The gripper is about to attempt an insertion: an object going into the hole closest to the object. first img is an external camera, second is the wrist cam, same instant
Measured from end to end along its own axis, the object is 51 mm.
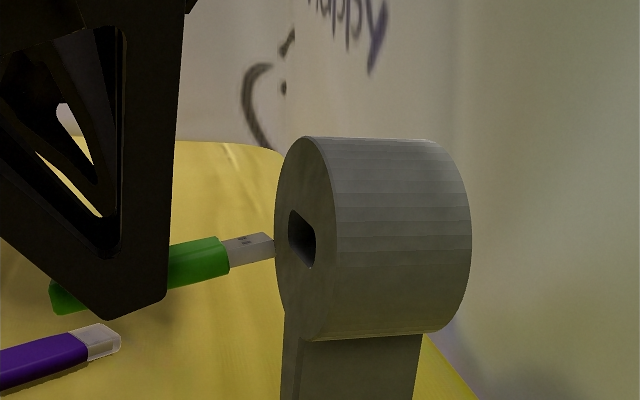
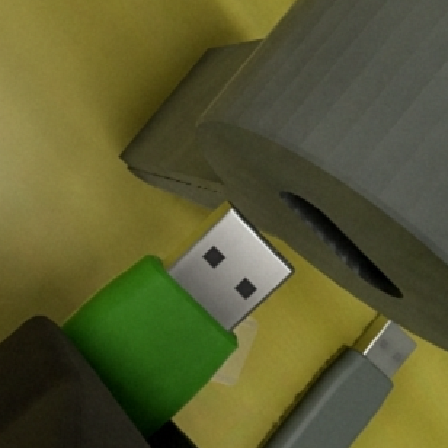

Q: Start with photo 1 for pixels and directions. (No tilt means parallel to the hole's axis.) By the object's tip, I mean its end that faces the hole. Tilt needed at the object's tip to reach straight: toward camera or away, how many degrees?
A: Away, 6°
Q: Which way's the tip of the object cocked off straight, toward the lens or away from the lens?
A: Toward
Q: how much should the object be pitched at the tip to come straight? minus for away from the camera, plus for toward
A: -6°
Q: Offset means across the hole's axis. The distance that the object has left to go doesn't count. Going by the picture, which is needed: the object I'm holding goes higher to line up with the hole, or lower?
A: higher
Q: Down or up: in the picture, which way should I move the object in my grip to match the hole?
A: up
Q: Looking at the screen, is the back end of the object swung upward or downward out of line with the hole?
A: downward
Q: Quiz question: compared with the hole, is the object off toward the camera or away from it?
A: Away from it
